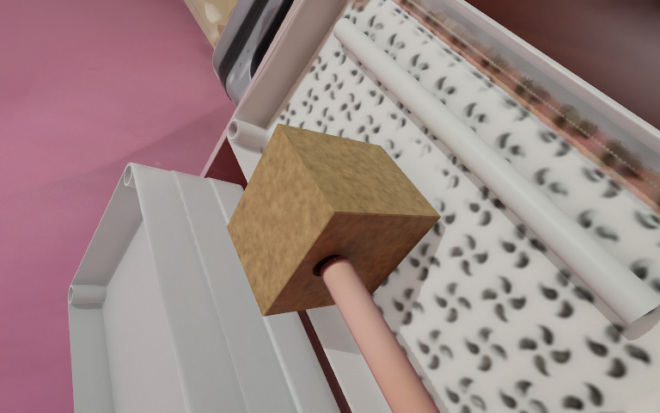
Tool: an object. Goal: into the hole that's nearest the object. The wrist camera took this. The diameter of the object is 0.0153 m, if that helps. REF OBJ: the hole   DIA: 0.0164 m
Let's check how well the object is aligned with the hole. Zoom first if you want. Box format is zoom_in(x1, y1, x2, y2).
zoom_in(250, 220, 410, 380)
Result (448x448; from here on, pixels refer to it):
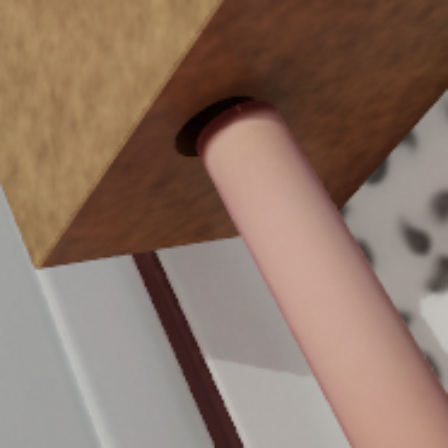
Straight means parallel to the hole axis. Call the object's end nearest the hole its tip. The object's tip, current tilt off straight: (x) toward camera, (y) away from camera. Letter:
y
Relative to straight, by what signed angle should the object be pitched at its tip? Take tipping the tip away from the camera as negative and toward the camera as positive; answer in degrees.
+4°
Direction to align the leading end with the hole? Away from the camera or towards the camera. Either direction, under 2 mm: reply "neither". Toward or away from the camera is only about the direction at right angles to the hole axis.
neither
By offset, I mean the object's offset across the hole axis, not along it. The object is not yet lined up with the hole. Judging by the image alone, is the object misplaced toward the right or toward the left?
Toward the right
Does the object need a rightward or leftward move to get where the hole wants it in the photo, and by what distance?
Leftward, 2.6 mm
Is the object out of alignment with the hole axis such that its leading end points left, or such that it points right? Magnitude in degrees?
right, 1 degree
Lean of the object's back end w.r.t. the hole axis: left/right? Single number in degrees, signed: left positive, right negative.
1
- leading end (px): (237, 130)
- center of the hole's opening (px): (218, 126)
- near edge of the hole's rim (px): (206, 107)
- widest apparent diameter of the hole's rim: 96 px
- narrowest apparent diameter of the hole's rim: 44 px
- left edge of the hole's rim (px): (176, 151)
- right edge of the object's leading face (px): (277, 108)
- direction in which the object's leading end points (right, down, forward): [-0.42, -0.67, 0.62]
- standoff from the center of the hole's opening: 2.6 mm
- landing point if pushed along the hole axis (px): (230, 119)
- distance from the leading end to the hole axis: 2.6 mm
